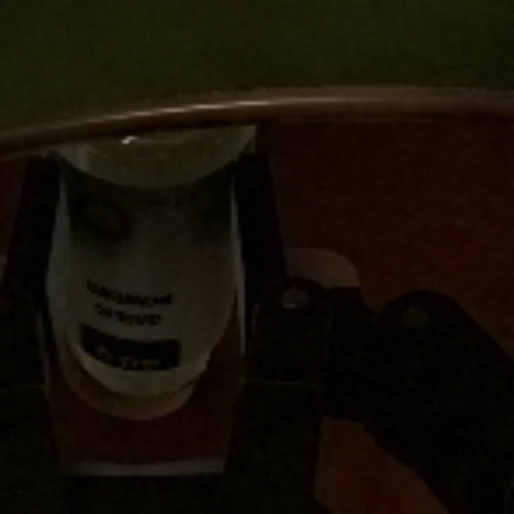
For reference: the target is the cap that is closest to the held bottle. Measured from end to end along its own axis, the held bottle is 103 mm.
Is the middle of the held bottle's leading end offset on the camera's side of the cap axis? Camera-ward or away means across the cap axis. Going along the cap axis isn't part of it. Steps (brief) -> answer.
Leading end at (144, 336), cap at (137, 336)
Gap along the axis ≈ 6.6 mm
Pushed straight in, it lands at (139, 351)
Its miss has a component of 14.3 px towards the camera
Scale that way ≈ 2.81 px/mm
Offset = 14.3 / 2.81 = 5.1 mm
Final answer: yes
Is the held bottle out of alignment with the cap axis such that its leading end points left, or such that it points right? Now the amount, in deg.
right, 8°
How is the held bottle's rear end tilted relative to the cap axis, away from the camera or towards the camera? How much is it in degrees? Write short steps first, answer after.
Leading end at (144, 336)
50 mm back along its center line: (146, 228)
If it were straight, that would be at (185, 205)
The difference has a component of 28.7 px towards the camera
At about 2.97 px/mm, that's 28.7 / 2.97 = 9.7 mm
Its rear end leans asin(9.7 / 50) = 11° that way, so its leading end points away from the camera
Final answer: towards, 11°
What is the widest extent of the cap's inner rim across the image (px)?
144 px
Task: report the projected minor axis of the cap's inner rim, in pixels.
107 px
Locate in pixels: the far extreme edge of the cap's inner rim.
(153, 286)
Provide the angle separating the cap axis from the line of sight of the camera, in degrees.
40°
